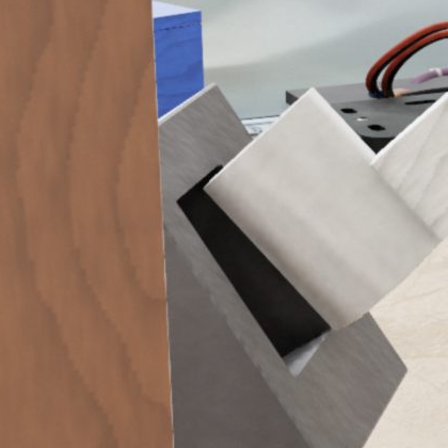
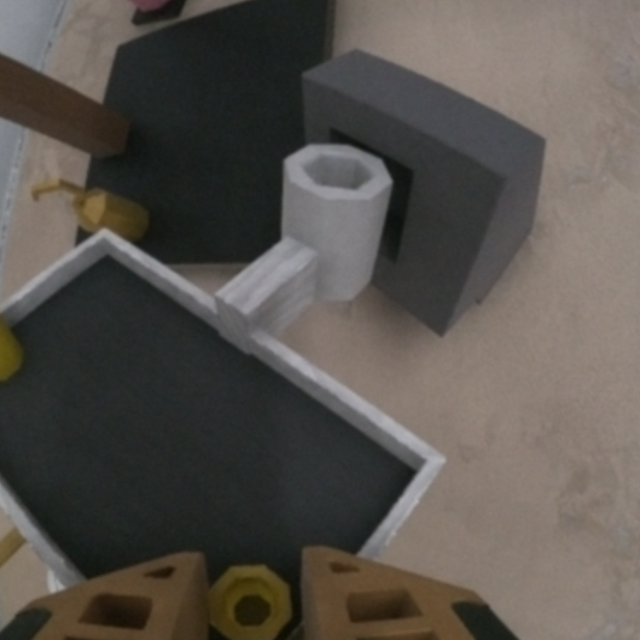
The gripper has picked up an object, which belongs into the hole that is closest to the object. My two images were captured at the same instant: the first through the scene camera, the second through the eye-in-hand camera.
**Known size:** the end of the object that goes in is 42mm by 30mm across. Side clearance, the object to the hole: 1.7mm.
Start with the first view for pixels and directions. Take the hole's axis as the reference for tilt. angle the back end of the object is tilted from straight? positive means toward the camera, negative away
-5.2°

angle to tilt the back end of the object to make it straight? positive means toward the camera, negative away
+5.2°

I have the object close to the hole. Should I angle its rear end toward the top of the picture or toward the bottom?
Bottom

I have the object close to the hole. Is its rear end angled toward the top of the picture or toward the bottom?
Top

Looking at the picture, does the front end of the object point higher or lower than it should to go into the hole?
lower

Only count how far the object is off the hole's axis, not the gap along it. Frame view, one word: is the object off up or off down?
up
